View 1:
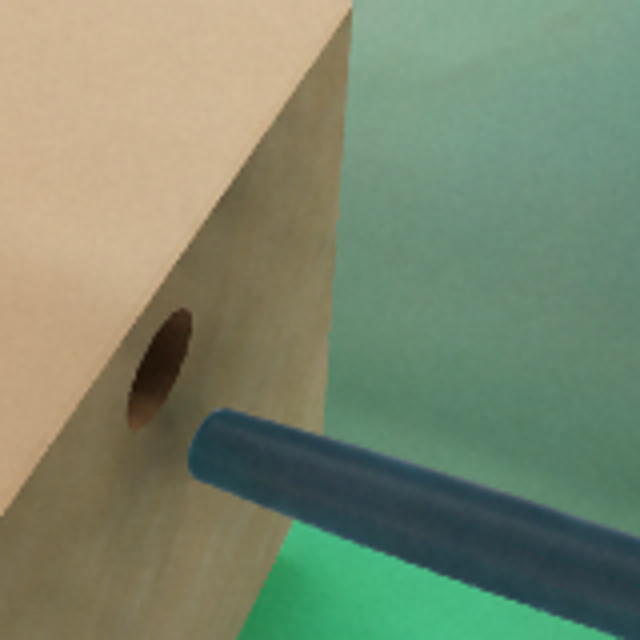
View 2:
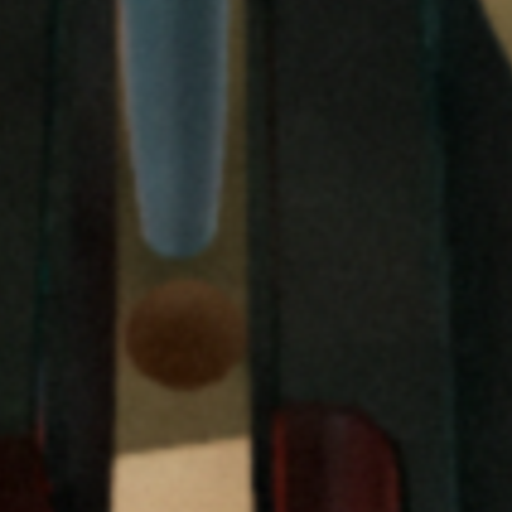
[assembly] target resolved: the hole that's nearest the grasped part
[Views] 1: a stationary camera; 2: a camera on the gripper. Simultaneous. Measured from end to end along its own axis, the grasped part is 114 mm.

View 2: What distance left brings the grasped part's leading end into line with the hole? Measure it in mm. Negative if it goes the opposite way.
-0.7
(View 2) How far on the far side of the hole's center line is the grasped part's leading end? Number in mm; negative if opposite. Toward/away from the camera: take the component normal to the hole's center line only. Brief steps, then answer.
View 2: leading end at (178, 232), hole at (185, 334)
View 1: leading end at (197, 438), hole at (160, 368)
Let g be the gap along the axis, d the offset away from view 2's camera, and s the offset to the right in view 2
s ≈ -0.7 mm
In view 2 it looks 6.9 mm out along the axis: 0.42 g + 0.91 d = 6.9
In view 1 it looks 4.2 mm out along the axis: 0.95 g + 0.23 d - 0.19 s = 4.2
Solving: g = 2.8 mm, d = 6.3 mm
Answer: +6.3
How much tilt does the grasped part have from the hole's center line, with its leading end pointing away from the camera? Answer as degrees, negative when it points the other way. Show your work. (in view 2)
Leading end at (178, 232)
20 mm back along its center line: (175, 87)
If it were straight, that would be at (183, 92)
The difference has a component of 5.1 px away from the camera
At about 13.46 px/mm, that's 5.1 / 13.46 = 0.4 mm
Its tail end leans asin(0.4 / 20) = 1° that way, so its leading end points towards the camera
Answer: -1
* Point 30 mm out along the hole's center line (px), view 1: (590, 518)
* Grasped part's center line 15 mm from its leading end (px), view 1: (401, 508)
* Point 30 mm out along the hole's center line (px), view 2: (192, 125)
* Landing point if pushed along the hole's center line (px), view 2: (178, 250)
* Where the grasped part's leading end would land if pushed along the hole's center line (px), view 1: (161, 426)
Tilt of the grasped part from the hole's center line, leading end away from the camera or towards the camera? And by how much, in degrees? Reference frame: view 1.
2° towards
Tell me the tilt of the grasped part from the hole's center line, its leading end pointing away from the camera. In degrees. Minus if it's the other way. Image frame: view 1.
-2
